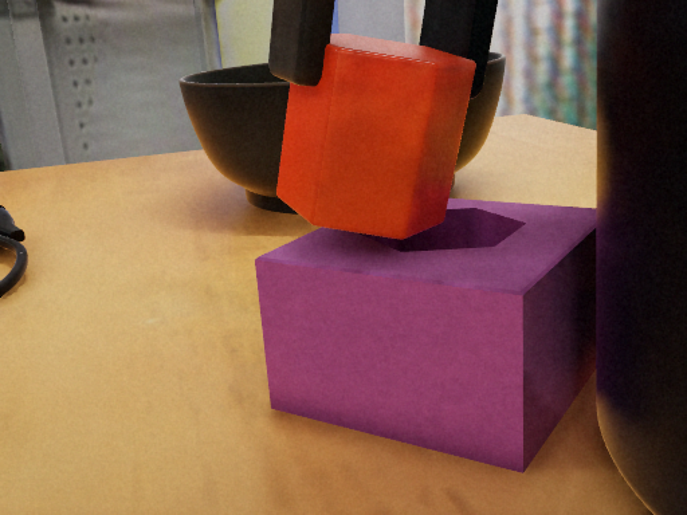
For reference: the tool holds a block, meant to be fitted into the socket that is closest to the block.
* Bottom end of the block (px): [359, 210]
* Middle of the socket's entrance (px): [441, 228]
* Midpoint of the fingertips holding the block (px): [371, 90]
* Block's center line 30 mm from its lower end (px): [379, 89]
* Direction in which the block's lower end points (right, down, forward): [-0.15, 0.93, 0.35]
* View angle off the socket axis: 74°
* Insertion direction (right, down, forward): [0.07, 0.95, 0.30]
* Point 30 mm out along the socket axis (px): [437, 110]
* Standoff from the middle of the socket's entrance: 7.7 mm
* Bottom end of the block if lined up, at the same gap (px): [440, 199]
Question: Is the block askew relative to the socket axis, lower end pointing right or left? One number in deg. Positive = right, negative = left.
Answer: -13
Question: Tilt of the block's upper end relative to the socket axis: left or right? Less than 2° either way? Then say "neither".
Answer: Right
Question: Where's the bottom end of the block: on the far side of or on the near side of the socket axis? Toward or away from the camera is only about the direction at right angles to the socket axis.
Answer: Near side
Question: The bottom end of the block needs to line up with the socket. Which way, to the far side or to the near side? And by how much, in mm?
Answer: Far side, 7.2 mm
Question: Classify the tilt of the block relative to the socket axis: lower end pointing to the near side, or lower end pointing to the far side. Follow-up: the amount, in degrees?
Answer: Far side, 2°
